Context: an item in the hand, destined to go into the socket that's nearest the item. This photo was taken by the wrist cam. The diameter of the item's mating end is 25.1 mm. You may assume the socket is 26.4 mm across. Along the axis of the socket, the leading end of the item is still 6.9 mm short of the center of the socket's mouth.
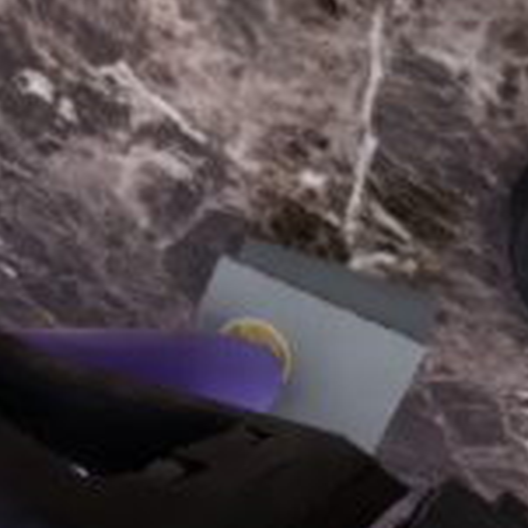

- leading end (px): (249, 374)
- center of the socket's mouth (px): (247, 360)
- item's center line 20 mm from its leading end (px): (225, 378)
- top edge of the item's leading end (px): (250, 339)
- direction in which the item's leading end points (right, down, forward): [0.55, -0.04, 0.83]
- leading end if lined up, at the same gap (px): (244, 361)
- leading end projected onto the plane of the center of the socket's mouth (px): (253, 372)
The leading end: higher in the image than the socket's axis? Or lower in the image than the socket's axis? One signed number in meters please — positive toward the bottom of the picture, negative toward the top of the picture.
0.0044
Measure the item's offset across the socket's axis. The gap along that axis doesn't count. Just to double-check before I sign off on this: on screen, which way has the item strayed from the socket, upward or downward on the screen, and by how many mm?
Downward, 4.4 mm
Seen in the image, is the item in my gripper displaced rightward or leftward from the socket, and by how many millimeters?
Rightward, 2.0 mm
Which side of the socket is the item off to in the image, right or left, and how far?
Right, 2.0 mm
